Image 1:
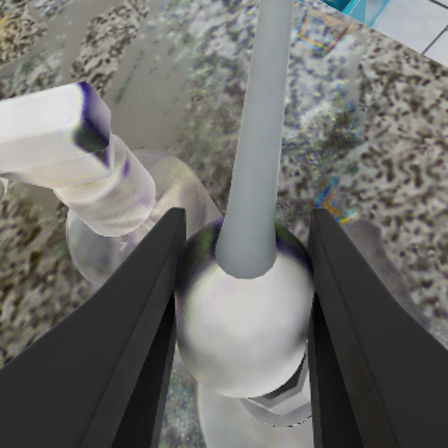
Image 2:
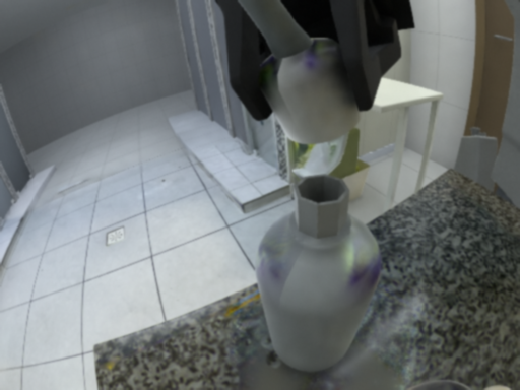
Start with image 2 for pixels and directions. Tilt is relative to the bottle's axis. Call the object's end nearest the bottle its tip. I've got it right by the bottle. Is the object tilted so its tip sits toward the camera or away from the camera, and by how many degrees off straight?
Tip away from the camera, 17.5°

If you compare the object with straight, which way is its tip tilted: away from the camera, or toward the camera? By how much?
Away from the camera, 17.5 degrees

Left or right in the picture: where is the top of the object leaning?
Left

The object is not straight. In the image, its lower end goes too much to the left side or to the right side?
right
